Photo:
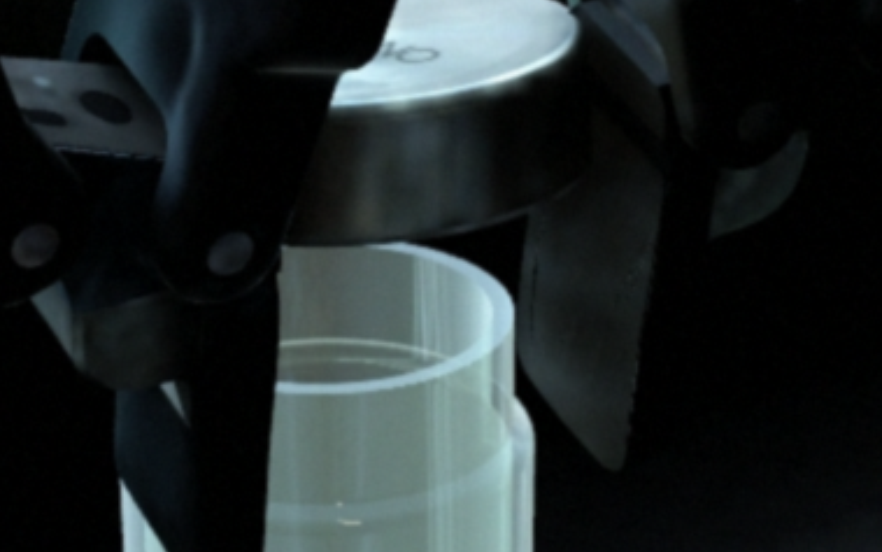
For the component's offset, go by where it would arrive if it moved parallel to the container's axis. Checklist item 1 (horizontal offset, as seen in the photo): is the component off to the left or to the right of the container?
Right
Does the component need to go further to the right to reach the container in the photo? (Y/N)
N
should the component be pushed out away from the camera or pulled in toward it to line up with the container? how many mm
pushed out away from the camera, 5 mm
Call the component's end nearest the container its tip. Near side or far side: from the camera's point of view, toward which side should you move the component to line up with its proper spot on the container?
Far side
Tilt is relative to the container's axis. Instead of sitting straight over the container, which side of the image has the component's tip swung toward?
Right
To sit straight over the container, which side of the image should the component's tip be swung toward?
Left
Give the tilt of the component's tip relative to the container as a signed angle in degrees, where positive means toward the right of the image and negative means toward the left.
+4°
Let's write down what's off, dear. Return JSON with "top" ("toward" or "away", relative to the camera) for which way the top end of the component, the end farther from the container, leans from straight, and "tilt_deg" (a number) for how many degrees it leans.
{"top": "away", "tilt_deg": 4}
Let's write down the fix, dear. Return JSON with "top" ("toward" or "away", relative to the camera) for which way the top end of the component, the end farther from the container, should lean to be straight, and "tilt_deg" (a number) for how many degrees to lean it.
{"top": "toward", "tilt_deg": 4}
